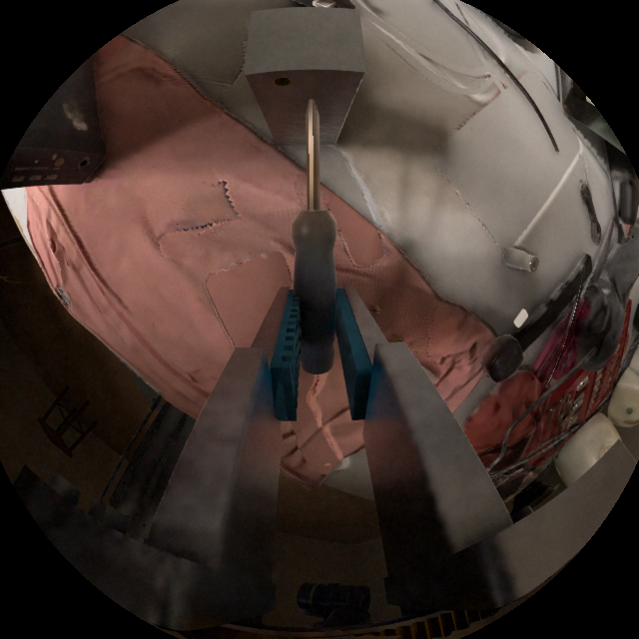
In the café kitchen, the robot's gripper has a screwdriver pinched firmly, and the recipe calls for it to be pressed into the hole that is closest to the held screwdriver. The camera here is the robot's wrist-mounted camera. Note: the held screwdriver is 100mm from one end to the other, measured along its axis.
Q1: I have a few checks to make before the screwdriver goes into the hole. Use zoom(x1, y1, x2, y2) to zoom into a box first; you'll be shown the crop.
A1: zoom(230, 60, 360, 190)
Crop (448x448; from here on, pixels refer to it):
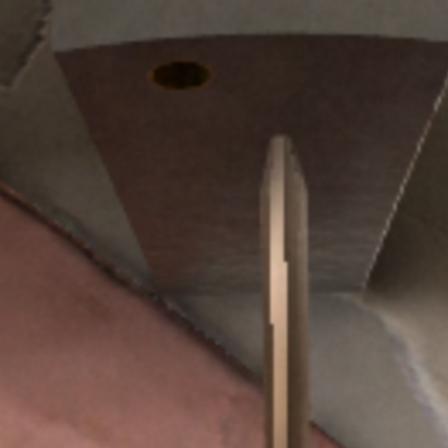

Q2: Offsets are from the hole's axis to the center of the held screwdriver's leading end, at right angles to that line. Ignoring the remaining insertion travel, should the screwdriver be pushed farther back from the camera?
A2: No.

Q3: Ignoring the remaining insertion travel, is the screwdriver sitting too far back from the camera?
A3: Yes.

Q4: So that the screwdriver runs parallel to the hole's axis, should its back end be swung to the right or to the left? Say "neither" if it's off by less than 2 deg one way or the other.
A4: neither

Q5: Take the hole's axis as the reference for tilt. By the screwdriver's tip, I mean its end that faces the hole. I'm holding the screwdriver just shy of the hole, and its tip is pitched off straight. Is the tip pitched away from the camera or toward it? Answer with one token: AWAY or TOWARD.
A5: TOWARD

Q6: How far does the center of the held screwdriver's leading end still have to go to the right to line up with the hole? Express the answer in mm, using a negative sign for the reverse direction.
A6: -8.2

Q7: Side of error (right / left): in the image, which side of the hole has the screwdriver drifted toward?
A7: Right

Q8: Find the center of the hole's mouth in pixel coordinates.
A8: x=180, y=75

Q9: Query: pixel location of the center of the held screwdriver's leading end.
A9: x=282, y=134

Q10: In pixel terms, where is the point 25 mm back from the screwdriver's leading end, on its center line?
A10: x=287, y=395

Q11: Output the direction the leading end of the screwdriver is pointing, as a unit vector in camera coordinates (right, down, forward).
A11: [-0.02, -0.84, -0.54]

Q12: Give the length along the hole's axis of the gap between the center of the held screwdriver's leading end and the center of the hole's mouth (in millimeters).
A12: 2.2 mm

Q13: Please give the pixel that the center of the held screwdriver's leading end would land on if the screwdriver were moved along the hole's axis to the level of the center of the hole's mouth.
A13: x=281, y=114
